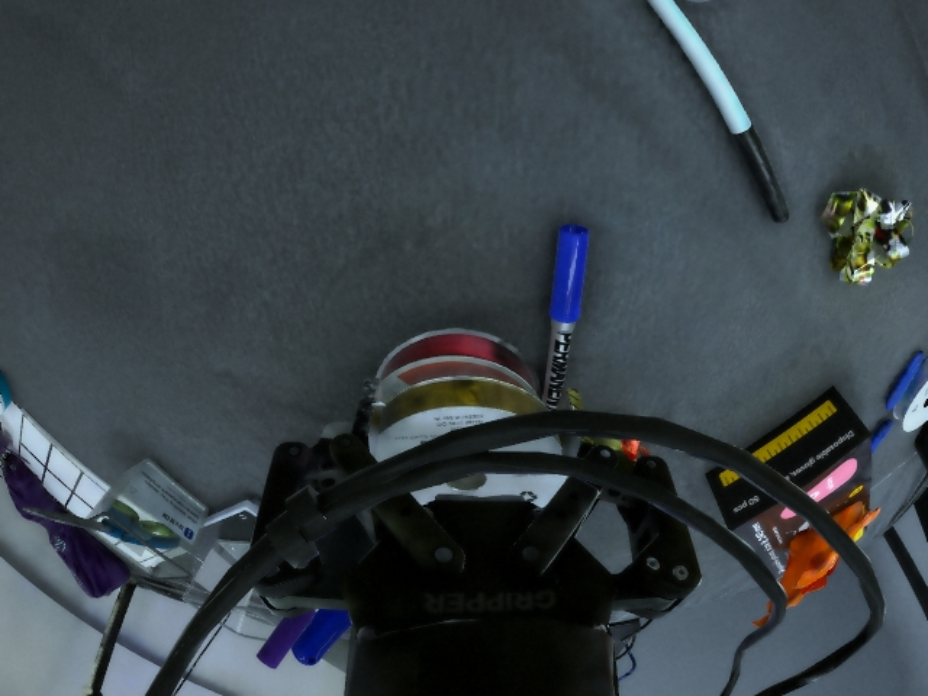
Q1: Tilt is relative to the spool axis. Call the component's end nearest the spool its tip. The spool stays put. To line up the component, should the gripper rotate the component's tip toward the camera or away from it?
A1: Rotate the tip 2° away from the camera.
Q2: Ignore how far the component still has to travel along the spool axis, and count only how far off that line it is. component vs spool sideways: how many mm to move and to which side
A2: 5.5 mm, left
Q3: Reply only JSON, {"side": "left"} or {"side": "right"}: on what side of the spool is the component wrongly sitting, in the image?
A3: {"side": "right"}
